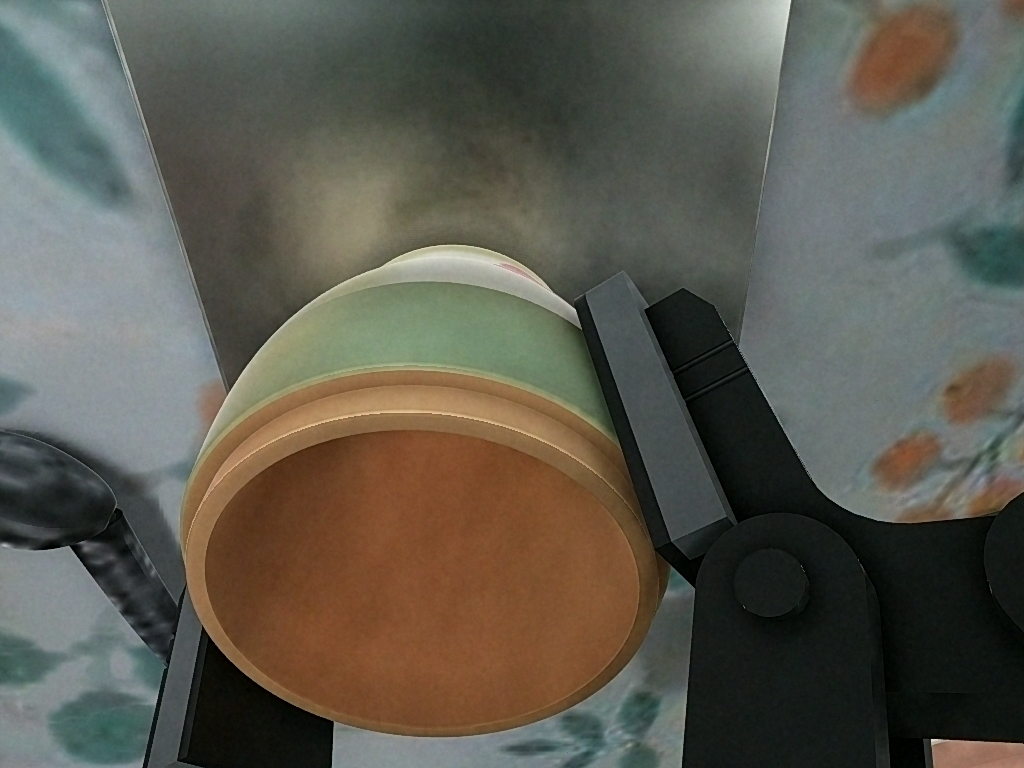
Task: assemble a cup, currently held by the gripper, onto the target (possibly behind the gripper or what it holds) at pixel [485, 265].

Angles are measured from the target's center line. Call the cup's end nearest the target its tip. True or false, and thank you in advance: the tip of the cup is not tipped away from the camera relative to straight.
False
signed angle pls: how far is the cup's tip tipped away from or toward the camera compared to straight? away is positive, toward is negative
+1.9°
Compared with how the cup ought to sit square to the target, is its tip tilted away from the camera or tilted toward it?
Away from the camera
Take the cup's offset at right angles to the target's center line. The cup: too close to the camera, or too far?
Too far
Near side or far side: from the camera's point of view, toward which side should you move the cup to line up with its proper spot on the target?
Near side
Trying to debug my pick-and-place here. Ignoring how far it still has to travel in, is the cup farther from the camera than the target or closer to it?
Farther
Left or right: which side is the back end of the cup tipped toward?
Left
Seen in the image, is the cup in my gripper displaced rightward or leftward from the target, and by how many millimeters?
Leftward, 7.6 mm
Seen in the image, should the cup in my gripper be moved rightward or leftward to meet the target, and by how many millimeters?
Rightward, 7.6 mm
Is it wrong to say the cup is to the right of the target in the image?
Yes
